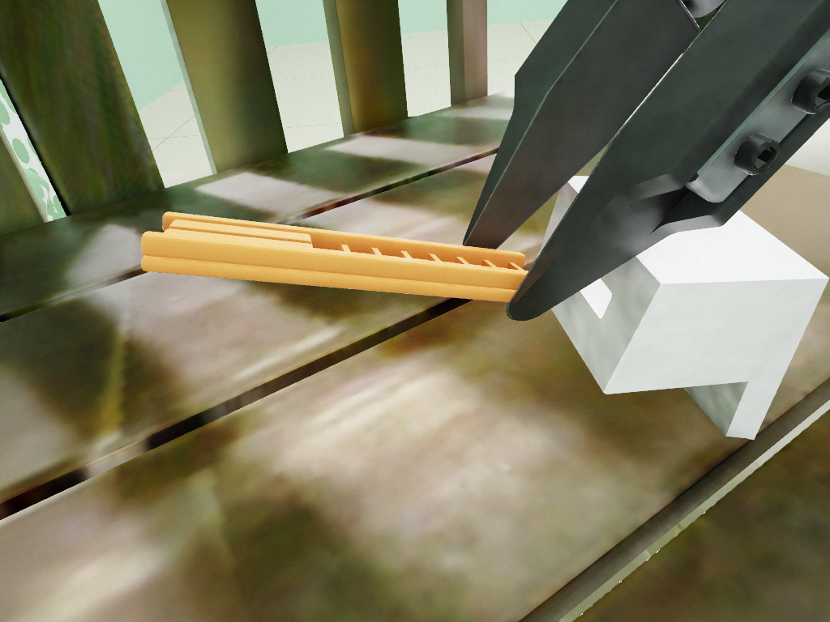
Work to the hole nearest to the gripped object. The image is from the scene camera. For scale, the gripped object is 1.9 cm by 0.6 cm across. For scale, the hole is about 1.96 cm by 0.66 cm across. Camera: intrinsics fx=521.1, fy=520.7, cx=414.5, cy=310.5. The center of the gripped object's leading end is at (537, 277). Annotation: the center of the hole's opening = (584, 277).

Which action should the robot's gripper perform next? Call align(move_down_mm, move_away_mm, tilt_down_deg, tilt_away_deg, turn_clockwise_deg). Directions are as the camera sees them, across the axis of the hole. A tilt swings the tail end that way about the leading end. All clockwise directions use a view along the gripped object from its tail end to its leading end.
align(0.3, -0.2, 7, 2, 19)
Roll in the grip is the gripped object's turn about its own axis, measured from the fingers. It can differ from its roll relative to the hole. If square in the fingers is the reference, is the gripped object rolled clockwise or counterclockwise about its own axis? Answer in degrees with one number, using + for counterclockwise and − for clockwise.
17.5
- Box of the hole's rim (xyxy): [560, 239, 612, 320]
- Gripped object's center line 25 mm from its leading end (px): (421, 265)
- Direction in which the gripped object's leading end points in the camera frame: [0.96, 0.07, 0.28]
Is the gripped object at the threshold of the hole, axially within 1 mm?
No
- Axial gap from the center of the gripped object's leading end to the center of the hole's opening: 10.7 mm
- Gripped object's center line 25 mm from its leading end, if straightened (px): (420, 281)
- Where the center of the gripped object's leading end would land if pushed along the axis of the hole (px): (584, 276)
